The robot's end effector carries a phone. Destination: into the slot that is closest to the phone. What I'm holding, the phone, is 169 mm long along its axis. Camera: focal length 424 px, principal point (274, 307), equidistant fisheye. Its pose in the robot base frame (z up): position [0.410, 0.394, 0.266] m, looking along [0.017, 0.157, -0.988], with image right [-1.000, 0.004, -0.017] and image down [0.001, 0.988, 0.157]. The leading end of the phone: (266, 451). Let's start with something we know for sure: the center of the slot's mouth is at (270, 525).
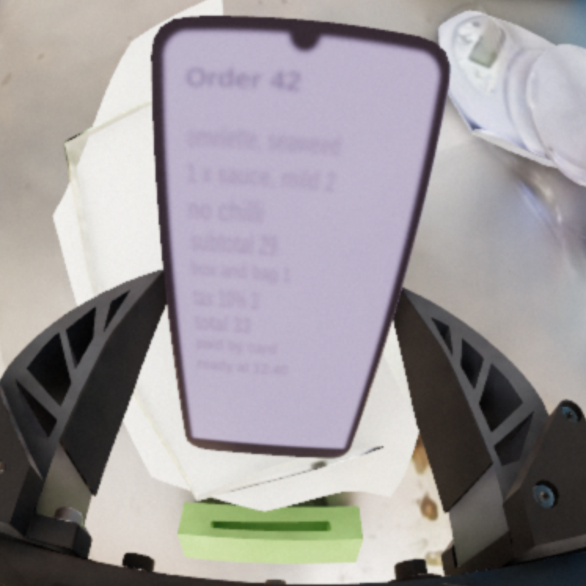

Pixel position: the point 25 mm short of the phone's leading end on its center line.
(269, 418)

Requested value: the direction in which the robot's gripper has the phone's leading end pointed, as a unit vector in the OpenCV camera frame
[-0.06, 0.79, 0.61]

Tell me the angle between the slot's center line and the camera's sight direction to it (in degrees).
32

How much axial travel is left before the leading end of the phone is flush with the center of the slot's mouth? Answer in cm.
8.75 cm

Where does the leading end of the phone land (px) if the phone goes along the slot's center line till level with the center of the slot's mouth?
(269, 543)

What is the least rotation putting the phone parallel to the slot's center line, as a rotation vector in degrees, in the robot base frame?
[9, 1, 4]

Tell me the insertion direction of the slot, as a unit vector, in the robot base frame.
[0.00, 0.94, -0.34]

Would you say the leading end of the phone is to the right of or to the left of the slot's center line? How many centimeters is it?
0.10 cm left

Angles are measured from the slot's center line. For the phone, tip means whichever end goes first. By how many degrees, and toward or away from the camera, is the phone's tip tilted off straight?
9 degrees, away from the camera.

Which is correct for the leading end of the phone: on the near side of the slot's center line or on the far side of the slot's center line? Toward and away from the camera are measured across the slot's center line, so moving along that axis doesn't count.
near side

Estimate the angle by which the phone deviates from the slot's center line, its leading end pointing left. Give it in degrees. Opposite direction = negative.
4
